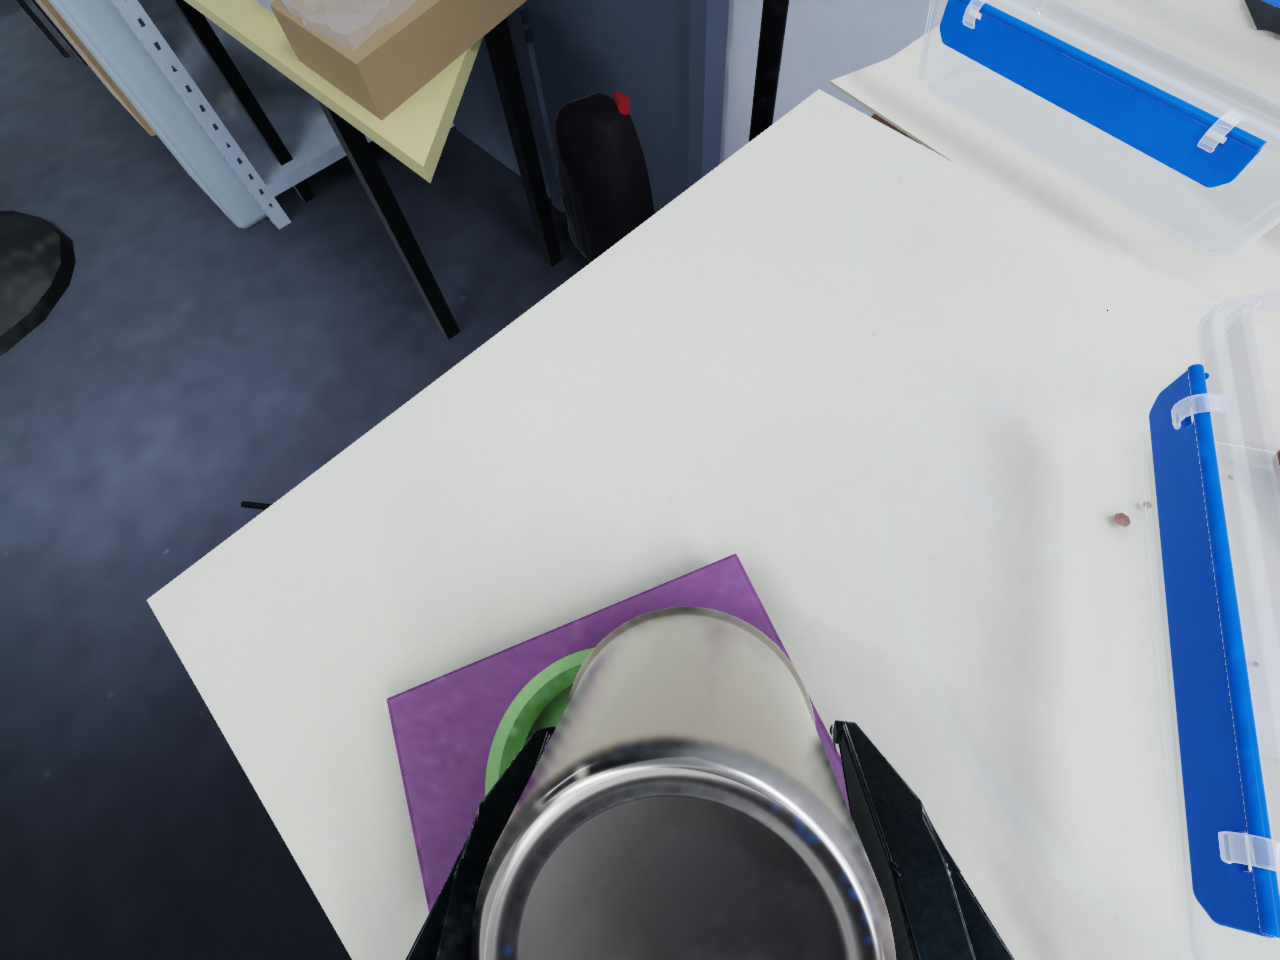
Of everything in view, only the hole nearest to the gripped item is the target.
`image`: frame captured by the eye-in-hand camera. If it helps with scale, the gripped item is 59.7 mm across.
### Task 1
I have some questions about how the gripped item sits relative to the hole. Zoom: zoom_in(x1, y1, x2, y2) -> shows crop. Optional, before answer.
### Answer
zoom_in(210, 260, 910, 960)
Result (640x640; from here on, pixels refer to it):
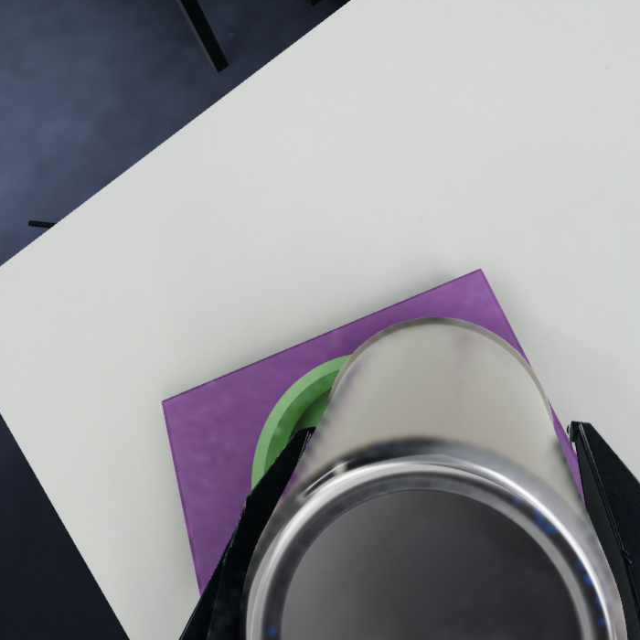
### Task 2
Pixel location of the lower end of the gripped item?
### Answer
(436, 432)
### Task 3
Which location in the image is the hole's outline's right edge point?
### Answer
(468, 469)
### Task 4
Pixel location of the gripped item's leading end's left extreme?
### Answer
(324, 431)
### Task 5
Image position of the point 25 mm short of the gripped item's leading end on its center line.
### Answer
(435, 471)
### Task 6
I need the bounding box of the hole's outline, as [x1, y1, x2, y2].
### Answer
[263, 365, 468, 593]
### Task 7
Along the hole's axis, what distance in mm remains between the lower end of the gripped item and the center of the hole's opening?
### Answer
Can't tell exactly from nearly end-on: about 20 to 39 mm. A look from the side would settle it.
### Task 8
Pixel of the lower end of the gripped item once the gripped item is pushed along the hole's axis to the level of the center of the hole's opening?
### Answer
(436, 438)
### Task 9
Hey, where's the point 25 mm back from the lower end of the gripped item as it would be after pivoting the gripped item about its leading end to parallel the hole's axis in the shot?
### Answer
(437, 423)
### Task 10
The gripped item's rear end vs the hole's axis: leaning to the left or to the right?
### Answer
Left
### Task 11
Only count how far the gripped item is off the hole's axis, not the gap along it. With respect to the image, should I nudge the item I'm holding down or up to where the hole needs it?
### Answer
down
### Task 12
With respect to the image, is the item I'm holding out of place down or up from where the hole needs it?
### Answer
up
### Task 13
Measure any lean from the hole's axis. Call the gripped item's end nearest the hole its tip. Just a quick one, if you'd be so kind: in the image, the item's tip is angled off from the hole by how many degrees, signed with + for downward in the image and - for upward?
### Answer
-22.2°
